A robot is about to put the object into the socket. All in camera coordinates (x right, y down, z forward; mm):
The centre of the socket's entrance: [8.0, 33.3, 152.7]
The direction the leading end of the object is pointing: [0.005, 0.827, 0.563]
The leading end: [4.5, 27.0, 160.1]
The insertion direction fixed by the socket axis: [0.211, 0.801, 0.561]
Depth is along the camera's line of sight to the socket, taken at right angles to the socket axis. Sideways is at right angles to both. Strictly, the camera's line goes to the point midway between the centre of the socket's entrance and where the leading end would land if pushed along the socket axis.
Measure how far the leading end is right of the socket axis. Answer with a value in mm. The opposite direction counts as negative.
-2
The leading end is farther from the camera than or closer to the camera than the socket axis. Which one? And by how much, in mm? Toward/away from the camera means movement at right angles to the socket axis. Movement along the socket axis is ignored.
farther, 10 mm
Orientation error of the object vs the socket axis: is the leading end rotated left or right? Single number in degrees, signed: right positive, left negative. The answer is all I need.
-11.9
